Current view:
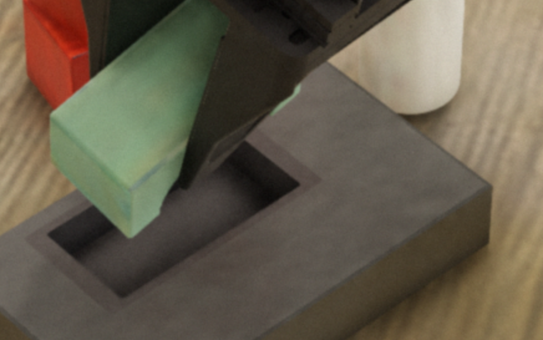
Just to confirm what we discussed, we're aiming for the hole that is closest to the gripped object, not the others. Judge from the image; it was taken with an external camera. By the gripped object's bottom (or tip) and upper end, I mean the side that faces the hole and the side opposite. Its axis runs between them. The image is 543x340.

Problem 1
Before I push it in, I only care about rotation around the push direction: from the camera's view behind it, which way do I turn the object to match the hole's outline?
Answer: Clockwise
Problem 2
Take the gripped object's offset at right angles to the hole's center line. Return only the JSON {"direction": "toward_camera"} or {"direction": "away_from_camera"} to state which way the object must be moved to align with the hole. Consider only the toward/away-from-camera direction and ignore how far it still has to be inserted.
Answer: {"direction": "toward_camera"}
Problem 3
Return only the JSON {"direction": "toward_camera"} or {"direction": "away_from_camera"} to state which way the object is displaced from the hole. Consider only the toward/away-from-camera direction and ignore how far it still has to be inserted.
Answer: {"direction": "away_from_camera"}
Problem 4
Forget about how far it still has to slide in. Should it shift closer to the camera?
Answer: Yes
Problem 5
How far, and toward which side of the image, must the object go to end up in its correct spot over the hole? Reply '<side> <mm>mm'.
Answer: left 1mm
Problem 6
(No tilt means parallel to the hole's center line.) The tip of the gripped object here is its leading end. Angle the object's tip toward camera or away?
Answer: toward
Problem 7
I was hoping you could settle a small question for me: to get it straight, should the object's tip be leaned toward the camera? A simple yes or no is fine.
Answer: Yes
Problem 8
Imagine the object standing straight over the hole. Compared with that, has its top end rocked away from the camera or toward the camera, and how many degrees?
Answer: Toward the camera, 21 degrees.
